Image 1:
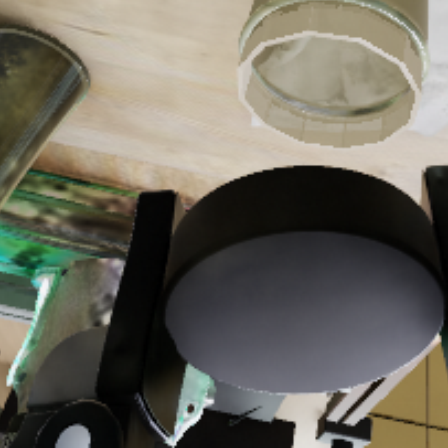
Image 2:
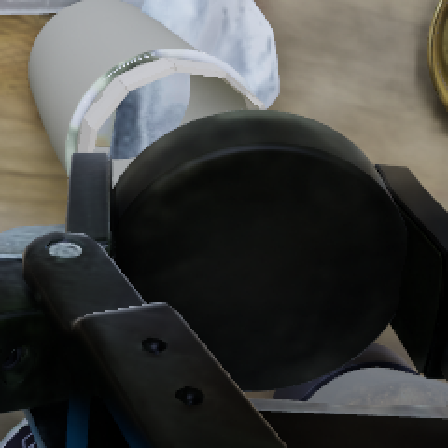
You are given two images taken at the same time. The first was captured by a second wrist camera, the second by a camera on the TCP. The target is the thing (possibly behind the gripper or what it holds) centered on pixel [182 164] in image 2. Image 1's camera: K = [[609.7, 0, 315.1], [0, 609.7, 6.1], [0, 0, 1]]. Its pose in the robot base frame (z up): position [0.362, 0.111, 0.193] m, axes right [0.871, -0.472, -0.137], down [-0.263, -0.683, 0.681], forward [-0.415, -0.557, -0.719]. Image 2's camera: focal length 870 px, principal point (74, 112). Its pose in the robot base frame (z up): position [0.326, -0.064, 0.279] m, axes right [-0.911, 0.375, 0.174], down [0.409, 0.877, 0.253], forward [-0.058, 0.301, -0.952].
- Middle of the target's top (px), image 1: (326, 96)
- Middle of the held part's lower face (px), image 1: (304, 256)
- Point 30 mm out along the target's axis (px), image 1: (308, 212)
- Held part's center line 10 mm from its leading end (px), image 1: (305, 305)
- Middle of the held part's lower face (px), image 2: (244, 234)
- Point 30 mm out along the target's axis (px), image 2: (228, 213)
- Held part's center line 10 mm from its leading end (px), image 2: (253, 267)
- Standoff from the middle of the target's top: 39.3 mm
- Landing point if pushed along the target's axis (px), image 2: (180, 165)
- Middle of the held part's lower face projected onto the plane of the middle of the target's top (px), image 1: (328, 96)
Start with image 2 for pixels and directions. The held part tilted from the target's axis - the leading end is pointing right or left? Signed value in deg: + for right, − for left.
10.7
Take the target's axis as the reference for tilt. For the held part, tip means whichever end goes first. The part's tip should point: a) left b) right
a
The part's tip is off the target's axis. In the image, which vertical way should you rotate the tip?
Down
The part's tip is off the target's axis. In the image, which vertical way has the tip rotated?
Up
